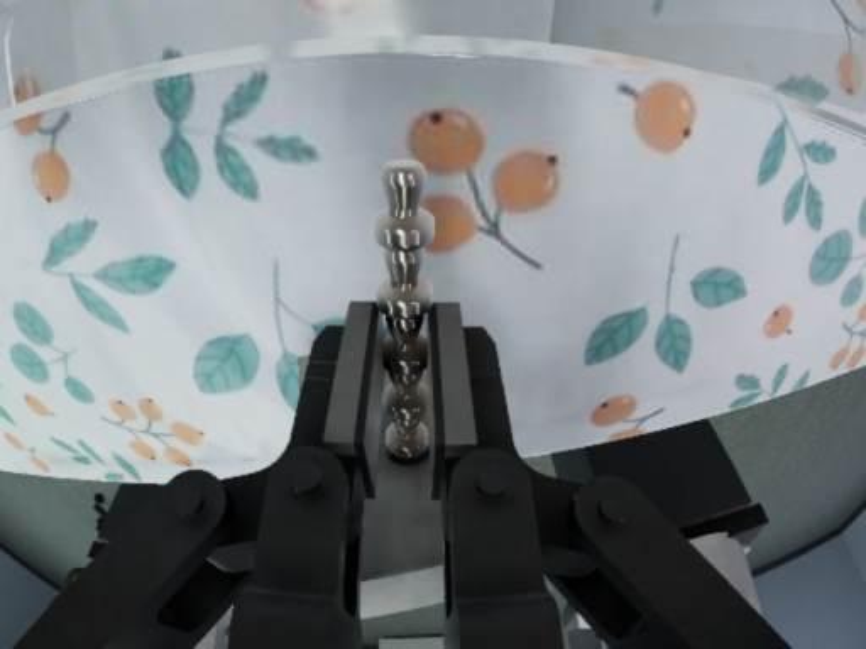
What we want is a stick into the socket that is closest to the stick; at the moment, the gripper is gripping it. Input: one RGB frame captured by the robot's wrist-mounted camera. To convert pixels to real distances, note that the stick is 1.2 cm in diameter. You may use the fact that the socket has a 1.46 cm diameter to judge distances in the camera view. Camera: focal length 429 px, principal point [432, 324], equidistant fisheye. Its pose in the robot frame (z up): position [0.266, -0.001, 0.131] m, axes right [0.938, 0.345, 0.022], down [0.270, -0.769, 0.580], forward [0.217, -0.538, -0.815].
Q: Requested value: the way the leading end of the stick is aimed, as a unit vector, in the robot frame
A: [0.32, -0.95, -0.01]
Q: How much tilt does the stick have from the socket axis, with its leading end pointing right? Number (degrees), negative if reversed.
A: 0
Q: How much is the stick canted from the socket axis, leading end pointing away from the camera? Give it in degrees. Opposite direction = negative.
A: 1
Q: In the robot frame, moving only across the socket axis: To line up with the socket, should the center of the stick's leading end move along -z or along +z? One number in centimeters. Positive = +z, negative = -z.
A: -0.15
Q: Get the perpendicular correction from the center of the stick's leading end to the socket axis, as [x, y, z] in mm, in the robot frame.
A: [0.0, 0.0, -1.5]
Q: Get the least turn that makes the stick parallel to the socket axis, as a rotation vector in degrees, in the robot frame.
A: [-1, 0, 0]
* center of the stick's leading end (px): [407, 443]
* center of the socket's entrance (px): [407, 446]
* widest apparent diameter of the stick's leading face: 41 px
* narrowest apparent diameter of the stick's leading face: 32 px
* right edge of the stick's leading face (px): [428, 443]
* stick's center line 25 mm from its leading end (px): [405, 381]
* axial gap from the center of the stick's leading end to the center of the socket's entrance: 0.31 cm
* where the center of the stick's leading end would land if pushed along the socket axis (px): [407, 450]
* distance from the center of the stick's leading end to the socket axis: 0.15 cm
